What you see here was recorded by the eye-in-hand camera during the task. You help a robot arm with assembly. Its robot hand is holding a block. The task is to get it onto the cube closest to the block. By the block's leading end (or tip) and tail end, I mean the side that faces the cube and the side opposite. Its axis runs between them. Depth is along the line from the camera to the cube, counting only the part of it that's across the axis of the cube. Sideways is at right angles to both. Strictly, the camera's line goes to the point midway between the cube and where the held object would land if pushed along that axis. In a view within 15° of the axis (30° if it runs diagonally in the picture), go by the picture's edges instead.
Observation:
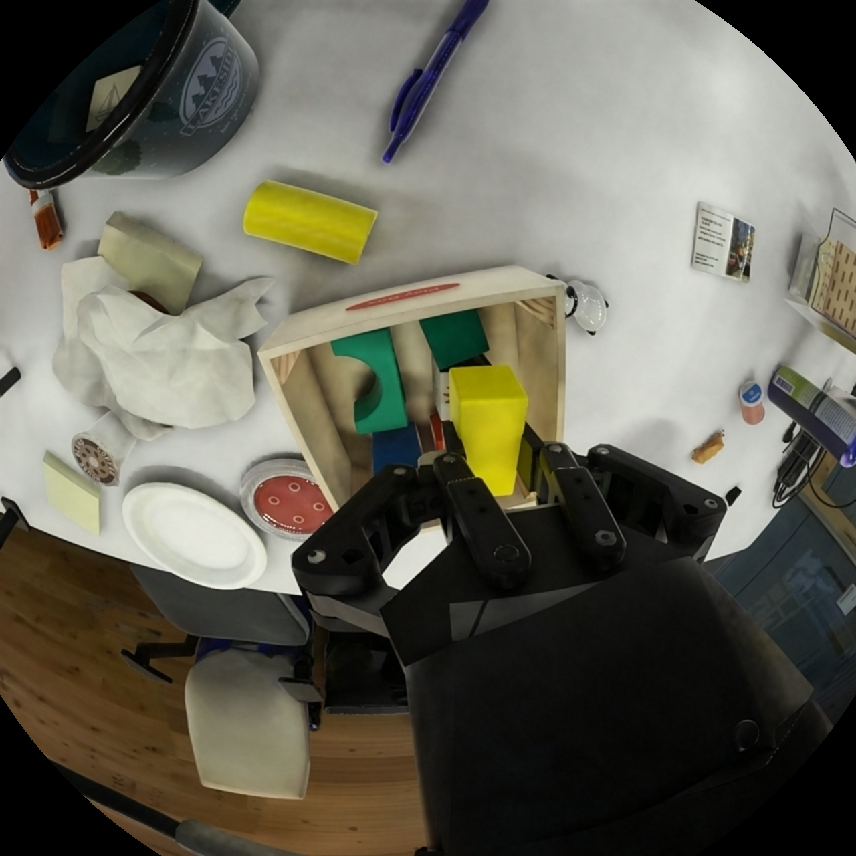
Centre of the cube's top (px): [467, 395]
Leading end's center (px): [478, 417]
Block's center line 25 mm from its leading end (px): [487, 449]
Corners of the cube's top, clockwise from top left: [439, 372], [496, 368], [492, 416], [440, 421]
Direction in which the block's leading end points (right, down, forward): [-0.06, -0.62, 0.78]
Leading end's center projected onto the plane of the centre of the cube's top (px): [470, 400]
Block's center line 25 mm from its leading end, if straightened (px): [491, 446]
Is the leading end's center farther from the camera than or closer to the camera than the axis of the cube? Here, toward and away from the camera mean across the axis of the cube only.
Farther
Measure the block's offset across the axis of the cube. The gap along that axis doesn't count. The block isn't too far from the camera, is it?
Yes, it is.
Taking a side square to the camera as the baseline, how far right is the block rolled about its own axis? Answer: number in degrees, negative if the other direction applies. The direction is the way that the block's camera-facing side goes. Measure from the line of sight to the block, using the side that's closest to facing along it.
15
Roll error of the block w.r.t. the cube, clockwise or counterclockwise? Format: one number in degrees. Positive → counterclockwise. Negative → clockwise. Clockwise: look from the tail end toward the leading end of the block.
2
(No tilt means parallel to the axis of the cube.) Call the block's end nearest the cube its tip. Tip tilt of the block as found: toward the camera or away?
As found, the tip is tilted 2° toward the camera.
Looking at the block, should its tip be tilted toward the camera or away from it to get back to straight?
away
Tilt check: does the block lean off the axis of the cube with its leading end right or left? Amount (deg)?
Right, 6°
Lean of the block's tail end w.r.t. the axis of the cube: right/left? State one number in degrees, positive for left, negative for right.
6
